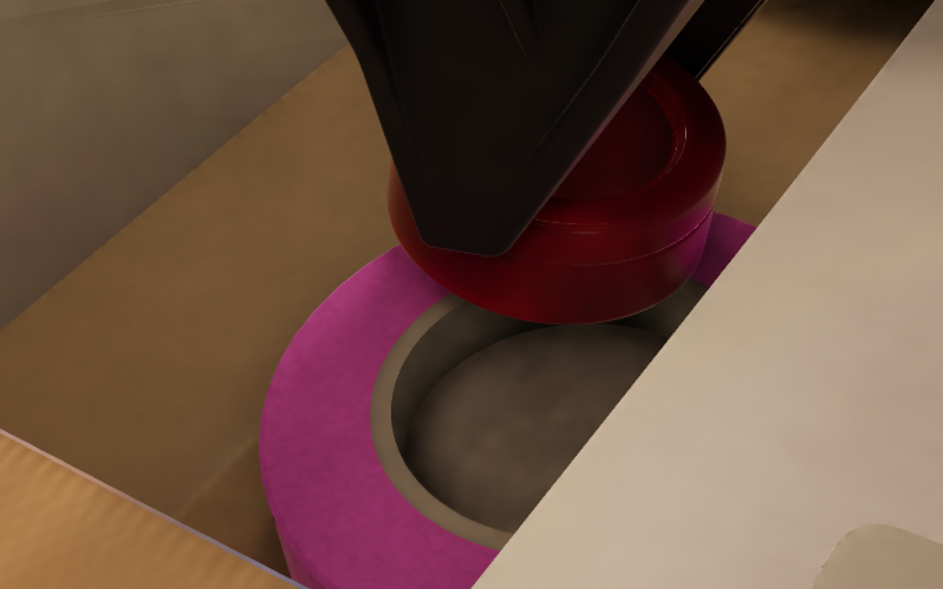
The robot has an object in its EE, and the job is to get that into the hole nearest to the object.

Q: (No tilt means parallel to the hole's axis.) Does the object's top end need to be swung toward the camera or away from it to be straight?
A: The top end needs to be swung away from the camera.

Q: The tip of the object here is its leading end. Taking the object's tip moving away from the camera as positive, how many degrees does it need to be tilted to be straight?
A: -5°

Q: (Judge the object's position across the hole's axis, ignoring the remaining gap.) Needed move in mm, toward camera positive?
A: 30.6 mm

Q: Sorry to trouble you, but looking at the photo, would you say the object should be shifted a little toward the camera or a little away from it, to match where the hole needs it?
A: toward

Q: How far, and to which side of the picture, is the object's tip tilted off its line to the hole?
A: 12° to the left

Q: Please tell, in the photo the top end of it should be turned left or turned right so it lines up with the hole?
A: left

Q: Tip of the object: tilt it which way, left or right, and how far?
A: 12° to the right

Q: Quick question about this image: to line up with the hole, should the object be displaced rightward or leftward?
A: It should be displaced rightward.

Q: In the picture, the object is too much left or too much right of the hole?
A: Too much left

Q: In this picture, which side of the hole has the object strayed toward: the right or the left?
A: It has strayed toward the left.
